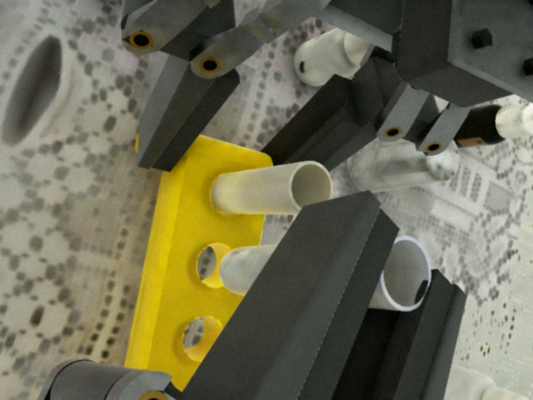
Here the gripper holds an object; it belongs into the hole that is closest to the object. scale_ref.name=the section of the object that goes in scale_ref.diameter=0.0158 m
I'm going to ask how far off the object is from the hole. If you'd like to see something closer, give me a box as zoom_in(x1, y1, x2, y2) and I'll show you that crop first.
zoom_in(140, 150, 280, 290)
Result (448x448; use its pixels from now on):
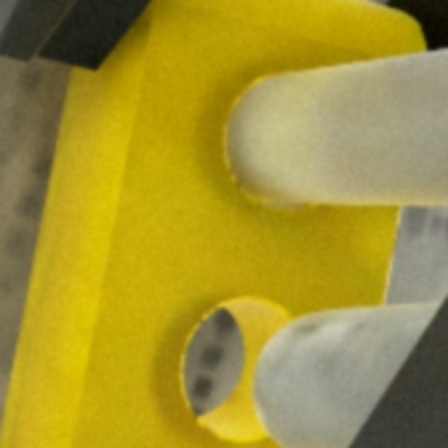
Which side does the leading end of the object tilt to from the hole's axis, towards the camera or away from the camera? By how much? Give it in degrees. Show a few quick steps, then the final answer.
If it were straight, the object would be seen about 28° from end-on
It's seen about 31° from end-on
Its rear end leans 31 - 28 = 3° away from the camera, so its leading end points towards the camera
=> 3° towards
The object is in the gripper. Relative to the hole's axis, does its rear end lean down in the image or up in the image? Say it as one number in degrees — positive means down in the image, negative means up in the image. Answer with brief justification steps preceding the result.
Leading end at (300, 386)
10 mm back along its center line: (350, 387)
If it were straight, that would be at (344, 396)
The difference has a component of 10.7 px up in the image
At about 9.97 px/mm, that's 10.7 / 9.97 = 1.1 mm
Its rear end leans asin(1.1 / 10) = 6° that way, so its leading end points down in the image
=> -6
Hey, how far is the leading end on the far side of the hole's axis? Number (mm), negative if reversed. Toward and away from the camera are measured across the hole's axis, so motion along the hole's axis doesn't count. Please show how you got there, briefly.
Leading end at (300, 386), hole at (247, 369)
Gap along the axis ≈ 20.2 mm
Pushed straight in, it lands at (221, 368)
Its miss has a component of 25.7 px towards the camera
Scale that way ≈ 7.77 px/mm
Offset = 25.7 / 7.77 = 3.3 mm
=> -3.3
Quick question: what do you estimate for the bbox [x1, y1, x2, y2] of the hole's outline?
[184, 301, 308, 437]
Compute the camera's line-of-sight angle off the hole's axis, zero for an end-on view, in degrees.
26
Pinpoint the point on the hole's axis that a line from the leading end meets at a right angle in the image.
(327, 387)
